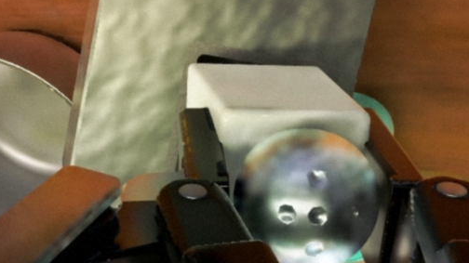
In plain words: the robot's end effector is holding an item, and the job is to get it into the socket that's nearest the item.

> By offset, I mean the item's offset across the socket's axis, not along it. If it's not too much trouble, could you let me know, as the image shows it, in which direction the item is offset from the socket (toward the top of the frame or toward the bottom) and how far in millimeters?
Toward the top of the frame, 3.9 mm

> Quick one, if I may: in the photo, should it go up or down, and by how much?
Down, 3.9 mm

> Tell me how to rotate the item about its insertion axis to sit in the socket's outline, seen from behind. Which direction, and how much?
Clockwise, 9 degrees

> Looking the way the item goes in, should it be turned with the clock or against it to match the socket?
With it

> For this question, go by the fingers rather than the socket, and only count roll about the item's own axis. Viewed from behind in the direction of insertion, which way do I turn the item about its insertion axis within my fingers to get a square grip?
Anticlockwise

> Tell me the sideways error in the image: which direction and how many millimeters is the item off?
Left, 3.8 mm

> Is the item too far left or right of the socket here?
left

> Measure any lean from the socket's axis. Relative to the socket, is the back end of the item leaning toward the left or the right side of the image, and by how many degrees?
Toward the left side, 6 degrees

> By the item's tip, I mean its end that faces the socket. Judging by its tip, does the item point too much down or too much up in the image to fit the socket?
down
